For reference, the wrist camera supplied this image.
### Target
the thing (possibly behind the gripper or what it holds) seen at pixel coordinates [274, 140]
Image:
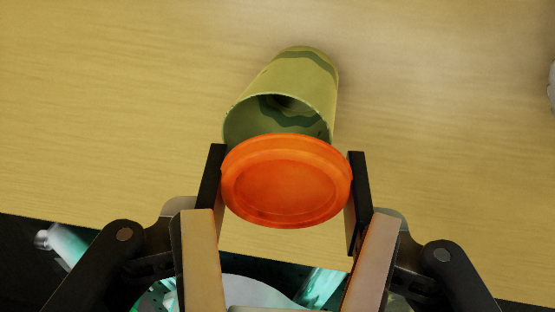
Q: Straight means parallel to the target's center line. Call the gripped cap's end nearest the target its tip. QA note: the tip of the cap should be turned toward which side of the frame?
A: Right

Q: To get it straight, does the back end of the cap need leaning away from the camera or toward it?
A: Toward the camera

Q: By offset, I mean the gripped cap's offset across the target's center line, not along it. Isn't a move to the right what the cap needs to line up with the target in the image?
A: No

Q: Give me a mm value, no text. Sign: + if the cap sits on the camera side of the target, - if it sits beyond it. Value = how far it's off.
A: -9
